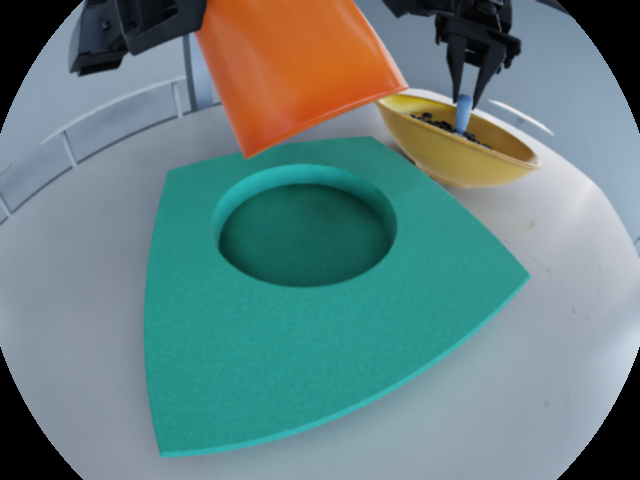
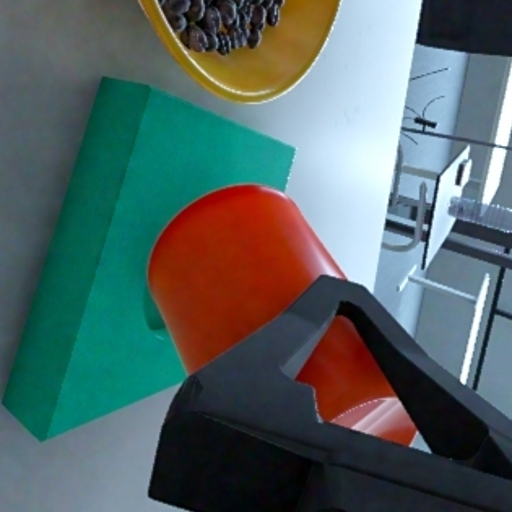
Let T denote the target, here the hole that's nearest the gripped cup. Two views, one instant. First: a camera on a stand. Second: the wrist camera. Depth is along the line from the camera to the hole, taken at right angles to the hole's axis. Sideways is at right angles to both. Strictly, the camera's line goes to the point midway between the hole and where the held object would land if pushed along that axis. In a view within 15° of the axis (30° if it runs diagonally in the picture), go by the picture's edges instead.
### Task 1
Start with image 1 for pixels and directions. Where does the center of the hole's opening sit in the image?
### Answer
(304, 207)
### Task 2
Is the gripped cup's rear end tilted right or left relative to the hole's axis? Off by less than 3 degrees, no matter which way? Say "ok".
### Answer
Left
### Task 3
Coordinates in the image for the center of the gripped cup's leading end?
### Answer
(325, 120)
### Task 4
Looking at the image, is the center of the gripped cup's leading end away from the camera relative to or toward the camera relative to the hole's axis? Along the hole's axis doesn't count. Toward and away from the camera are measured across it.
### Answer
Away
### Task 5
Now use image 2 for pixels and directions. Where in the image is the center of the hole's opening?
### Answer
(199, 267)
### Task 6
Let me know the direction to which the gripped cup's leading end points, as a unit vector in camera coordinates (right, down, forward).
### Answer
[-0.40, -0.39, 0.83]
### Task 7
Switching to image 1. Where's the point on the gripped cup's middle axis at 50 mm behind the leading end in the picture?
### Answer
(272, 20)
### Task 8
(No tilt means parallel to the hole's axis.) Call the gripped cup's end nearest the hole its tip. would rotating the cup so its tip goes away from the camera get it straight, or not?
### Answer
yes
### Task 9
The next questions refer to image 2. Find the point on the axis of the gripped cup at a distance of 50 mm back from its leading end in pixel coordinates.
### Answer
(284, 350)
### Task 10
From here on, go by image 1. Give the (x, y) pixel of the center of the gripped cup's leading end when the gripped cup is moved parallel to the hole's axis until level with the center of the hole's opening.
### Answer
(321, 177)
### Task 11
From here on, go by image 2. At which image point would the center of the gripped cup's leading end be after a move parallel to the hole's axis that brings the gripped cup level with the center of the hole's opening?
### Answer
(184, 236)
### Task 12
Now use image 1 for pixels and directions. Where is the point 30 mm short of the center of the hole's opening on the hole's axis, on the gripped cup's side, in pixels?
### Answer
(305, 130)
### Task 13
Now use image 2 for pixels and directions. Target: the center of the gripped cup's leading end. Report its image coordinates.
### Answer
(231, 256)
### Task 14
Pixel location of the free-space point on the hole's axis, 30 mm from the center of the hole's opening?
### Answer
(249, 290)
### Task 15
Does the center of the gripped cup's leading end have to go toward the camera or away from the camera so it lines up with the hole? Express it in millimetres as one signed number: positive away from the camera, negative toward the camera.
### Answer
21
